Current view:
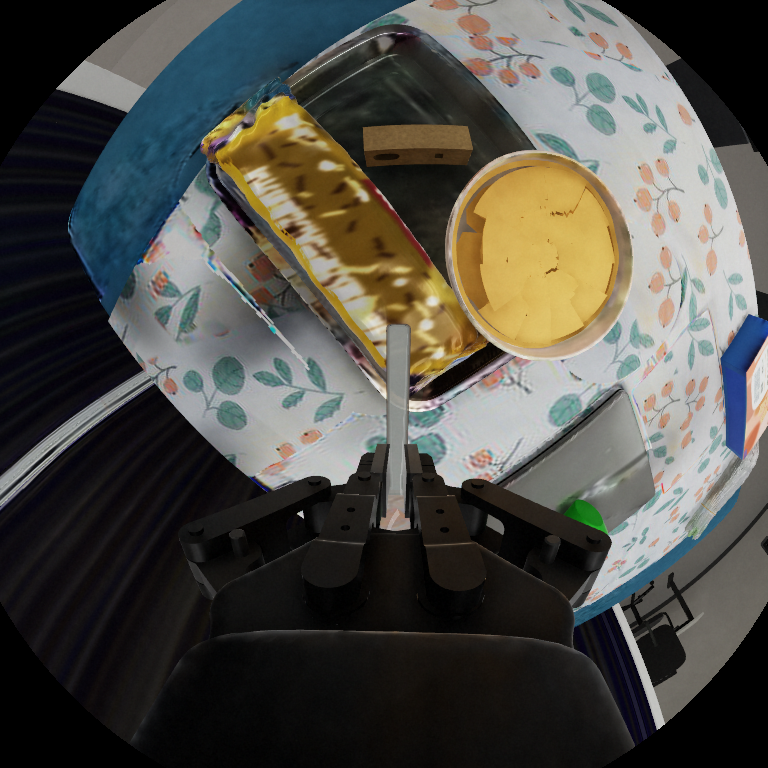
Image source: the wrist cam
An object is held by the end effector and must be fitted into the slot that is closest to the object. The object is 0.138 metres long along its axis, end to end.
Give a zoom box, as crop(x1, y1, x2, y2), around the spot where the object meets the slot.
crop(200, 80, 580, 460)
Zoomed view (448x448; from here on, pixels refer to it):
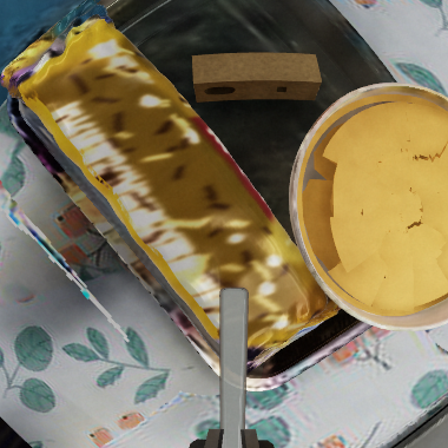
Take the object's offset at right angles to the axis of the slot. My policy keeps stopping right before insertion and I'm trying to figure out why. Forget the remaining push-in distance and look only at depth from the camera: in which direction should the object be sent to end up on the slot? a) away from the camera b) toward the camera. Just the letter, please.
a
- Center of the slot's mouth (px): (219, 90)
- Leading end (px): (234, 287)
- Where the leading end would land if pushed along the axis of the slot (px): (219, 84)
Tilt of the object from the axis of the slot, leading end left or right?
Right
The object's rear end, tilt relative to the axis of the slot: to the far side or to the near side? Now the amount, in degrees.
Near side, 1°
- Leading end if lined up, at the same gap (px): (234, 288)
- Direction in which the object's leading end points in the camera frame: [0.01, -1.00, -0.10]
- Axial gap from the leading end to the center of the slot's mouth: 101 mm
